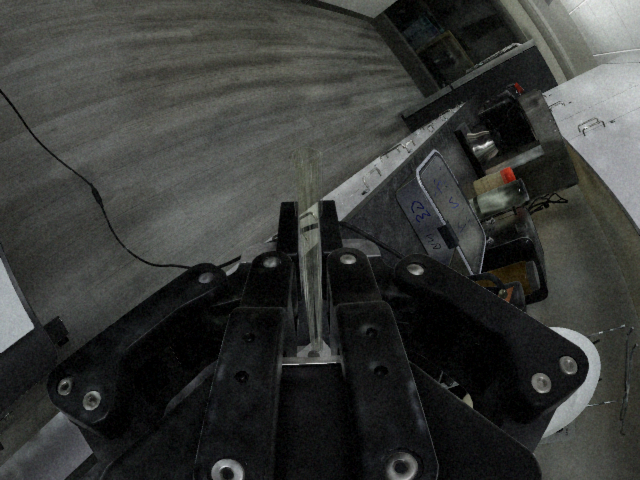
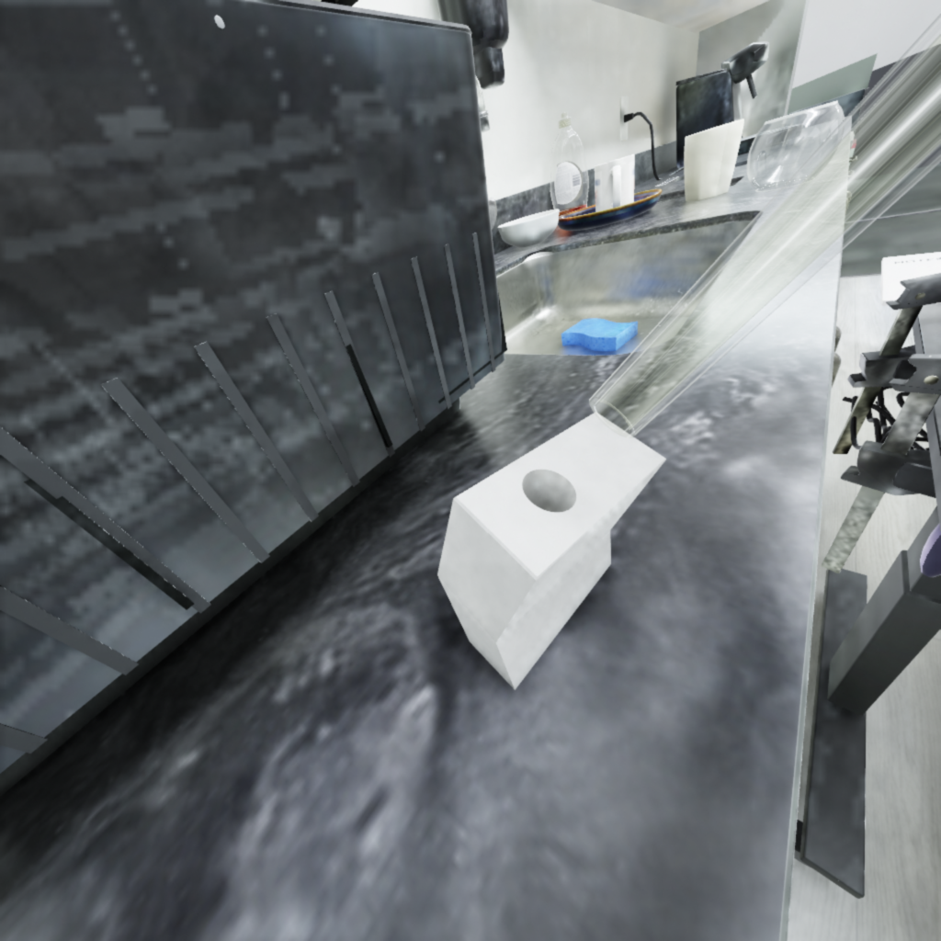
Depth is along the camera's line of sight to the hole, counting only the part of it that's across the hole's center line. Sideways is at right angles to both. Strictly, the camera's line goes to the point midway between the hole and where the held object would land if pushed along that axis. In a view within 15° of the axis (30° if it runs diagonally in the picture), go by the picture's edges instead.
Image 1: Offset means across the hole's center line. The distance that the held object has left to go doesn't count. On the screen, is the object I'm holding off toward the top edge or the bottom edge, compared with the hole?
top

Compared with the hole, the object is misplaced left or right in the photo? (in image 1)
Left

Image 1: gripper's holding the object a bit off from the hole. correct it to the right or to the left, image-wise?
to the right

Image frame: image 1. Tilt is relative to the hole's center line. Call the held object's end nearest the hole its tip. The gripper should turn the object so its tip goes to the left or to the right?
So the tip goes to the left.
